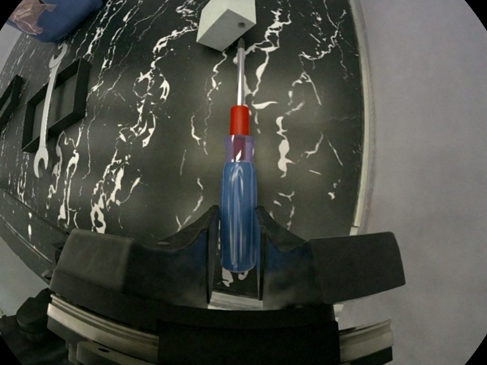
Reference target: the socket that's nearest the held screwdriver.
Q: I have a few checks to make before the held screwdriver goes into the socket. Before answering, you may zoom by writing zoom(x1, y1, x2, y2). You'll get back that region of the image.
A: zoom(170, 0, 270, 100)
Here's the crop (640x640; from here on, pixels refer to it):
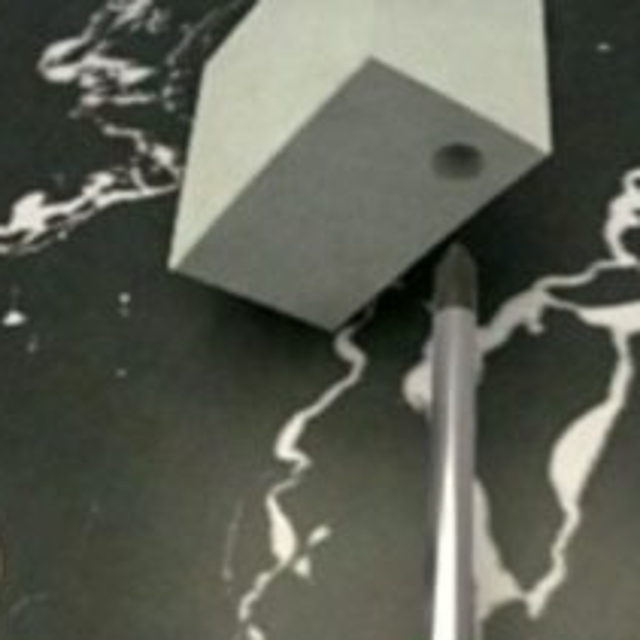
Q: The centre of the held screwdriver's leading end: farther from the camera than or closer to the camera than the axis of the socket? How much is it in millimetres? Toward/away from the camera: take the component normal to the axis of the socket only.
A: 5.3 mm farther
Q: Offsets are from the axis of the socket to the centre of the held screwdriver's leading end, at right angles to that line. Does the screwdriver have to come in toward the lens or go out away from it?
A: in
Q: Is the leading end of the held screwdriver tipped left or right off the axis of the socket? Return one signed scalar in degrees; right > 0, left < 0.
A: 1
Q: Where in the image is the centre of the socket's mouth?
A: (457, 162)
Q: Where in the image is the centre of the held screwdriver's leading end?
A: (456, 245)
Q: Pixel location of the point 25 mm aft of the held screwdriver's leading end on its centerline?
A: (453, 366)
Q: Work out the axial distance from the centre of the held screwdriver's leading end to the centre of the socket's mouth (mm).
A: 13.9
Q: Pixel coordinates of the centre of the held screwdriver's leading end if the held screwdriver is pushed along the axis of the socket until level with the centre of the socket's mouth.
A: (457, 186)
